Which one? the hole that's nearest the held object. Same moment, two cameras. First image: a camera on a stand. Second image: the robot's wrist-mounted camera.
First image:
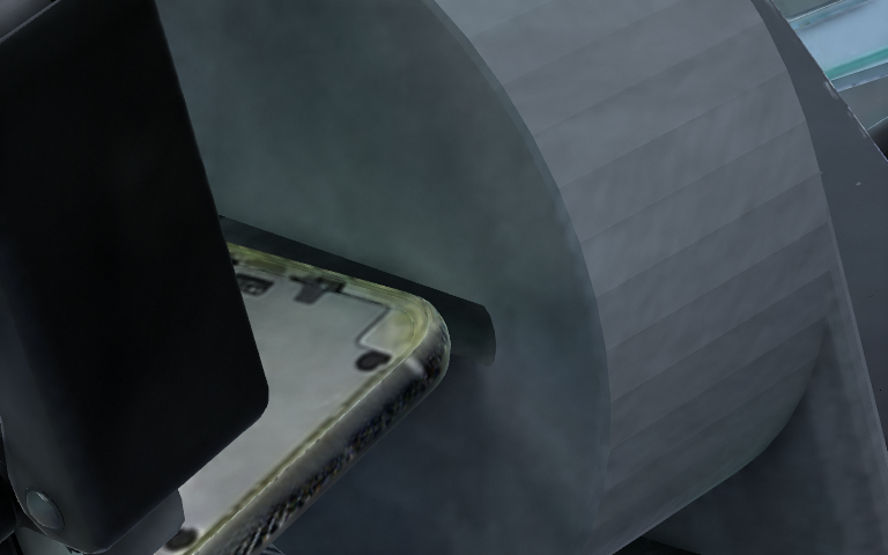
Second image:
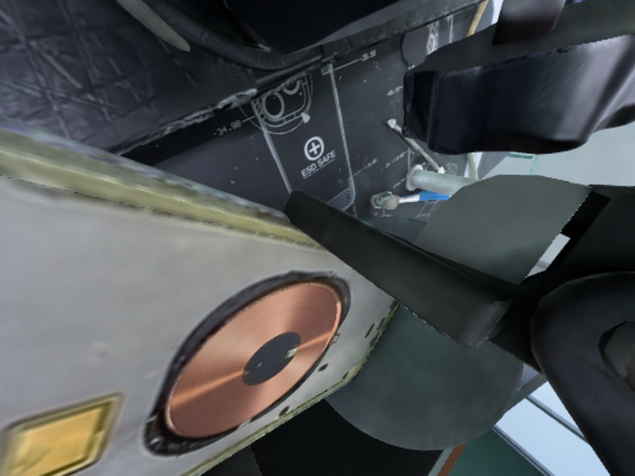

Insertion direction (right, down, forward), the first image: [0.70, -0.37, 0.60]
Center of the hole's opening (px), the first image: [310, 274]
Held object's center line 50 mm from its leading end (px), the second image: [325, 334]
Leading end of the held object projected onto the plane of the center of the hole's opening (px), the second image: [383, 318]
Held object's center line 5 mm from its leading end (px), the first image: [267, 288]
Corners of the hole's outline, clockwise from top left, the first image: [144, 188], [492, 308], [499, 370], [154, 244]
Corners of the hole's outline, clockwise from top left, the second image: [407, 254], [424, 263], [353, 382], [339, 369]
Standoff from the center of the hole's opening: 2.7 mm
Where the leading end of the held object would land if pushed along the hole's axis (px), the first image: [302, 263]
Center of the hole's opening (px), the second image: [380, 319]
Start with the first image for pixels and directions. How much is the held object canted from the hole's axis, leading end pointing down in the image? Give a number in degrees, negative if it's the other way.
-12
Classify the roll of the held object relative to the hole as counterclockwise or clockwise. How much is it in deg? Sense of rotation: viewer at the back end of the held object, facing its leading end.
Clockwise, 1°
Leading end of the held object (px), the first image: [289, 270]
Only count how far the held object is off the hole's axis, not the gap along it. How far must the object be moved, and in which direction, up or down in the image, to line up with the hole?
1.9 mm down
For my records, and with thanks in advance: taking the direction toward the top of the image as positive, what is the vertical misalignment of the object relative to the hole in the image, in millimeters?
+1.9 mm
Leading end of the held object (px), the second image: [382, 319]
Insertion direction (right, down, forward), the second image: [0.48, 0.17, 0.86]
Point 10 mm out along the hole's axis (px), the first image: [260, 299]
